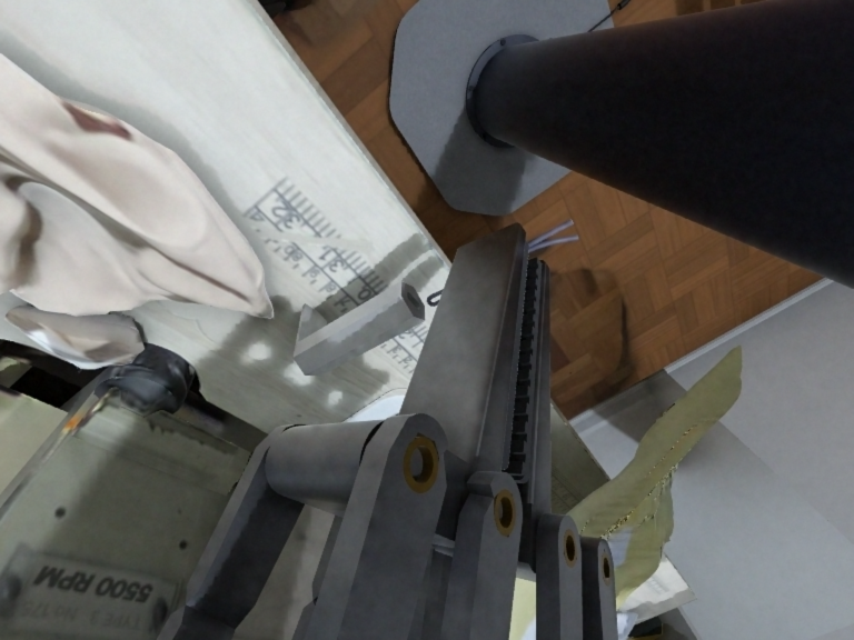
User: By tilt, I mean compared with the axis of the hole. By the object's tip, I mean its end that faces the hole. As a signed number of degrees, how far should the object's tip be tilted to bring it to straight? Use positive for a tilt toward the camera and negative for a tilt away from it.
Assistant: +8°
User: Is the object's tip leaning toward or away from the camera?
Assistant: It's leaning away from the camera.
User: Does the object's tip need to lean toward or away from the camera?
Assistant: It needs to lean toward the camera.
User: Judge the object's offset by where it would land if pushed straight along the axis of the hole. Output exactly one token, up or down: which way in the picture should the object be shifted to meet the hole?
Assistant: up
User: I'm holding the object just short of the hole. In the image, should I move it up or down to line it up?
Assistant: up
